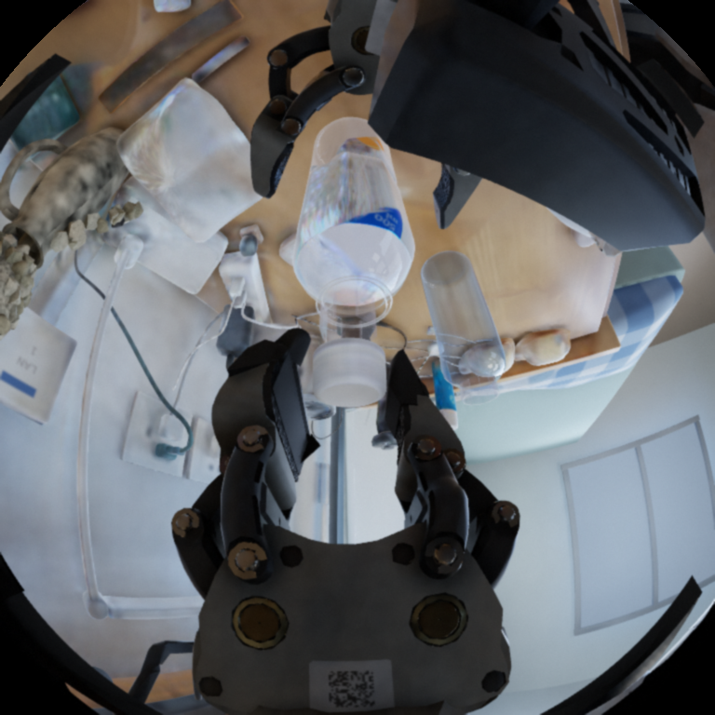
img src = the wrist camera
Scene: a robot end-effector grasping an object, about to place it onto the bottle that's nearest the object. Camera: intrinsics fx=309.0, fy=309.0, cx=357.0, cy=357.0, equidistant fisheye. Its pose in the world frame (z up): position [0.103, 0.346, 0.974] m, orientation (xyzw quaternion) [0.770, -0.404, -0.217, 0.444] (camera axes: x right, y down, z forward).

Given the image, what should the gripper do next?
Move the object 7.1 mm nearer to the camera. Then guide it straight on.
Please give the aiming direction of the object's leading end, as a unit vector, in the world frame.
[0.02, 0.02, -1.00]
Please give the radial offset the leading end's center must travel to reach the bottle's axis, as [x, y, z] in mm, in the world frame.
[5.8, 4.1, 0.0]
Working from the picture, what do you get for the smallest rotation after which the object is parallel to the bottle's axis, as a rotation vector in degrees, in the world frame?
[-1, 1, 0]
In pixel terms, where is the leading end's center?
(349, 356)
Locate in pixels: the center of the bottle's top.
(348, 332)
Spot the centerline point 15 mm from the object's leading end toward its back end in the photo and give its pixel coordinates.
(349, 390)
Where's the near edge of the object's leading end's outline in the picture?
(348, 337)
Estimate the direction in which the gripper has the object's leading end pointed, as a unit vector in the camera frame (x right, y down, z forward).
[-0.03, -0.87, 0.49]
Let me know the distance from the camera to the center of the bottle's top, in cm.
12.6 cm
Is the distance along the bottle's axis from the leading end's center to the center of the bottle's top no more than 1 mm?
No
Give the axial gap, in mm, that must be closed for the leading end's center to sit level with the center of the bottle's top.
7.4 mm
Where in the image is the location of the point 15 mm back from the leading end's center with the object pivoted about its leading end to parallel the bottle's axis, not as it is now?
(349, 389)
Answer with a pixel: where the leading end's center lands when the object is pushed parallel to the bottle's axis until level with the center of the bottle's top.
(349, 342)
